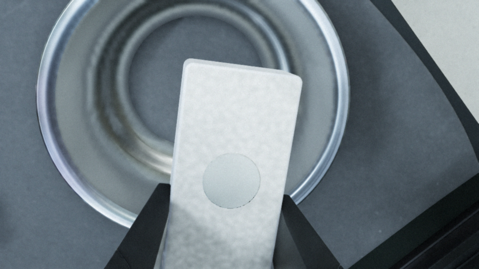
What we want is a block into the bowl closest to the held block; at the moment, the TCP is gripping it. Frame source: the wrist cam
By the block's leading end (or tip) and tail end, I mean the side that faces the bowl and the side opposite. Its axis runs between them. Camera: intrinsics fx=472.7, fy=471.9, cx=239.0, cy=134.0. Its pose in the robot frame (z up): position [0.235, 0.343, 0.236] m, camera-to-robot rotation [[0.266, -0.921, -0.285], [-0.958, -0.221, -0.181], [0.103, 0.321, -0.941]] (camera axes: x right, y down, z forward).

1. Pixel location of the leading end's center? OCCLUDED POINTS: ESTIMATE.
(223, 162)
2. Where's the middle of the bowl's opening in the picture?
(199, 110)
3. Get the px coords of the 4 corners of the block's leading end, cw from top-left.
(184, 56), (288, 70), (258, 256), (161, 250)
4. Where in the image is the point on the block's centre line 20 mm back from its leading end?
(229, 180)
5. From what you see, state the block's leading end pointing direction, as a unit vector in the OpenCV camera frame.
[-0.14, -0.22, 0.97]
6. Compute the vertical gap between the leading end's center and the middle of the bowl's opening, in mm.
34 mm
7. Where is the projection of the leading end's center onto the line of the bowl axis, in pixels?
(202, 137)
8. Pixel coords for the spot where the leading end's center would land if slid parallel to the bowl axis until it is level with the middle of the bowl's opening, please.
(217, 132)
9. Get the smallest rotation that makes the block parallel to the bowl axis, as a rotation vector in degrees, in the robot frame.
[0, -6, 0]
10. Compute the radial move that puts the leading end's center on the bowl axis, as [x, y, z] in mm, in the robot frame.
[7.6, 9.7, 0.0]
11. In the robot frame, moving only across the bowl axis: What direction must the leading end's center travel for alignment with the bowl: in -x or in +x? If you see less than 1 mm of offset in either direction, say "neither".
+x
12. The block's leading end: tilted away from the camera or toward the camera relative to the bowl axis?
away
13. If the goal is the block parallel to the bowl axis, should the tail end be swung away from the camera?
yes
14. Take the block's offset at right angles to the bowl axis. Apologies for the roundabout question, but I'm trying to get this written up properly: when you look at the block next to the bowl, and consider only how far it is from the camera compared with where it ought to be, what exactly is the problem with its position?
It's too far from the camera
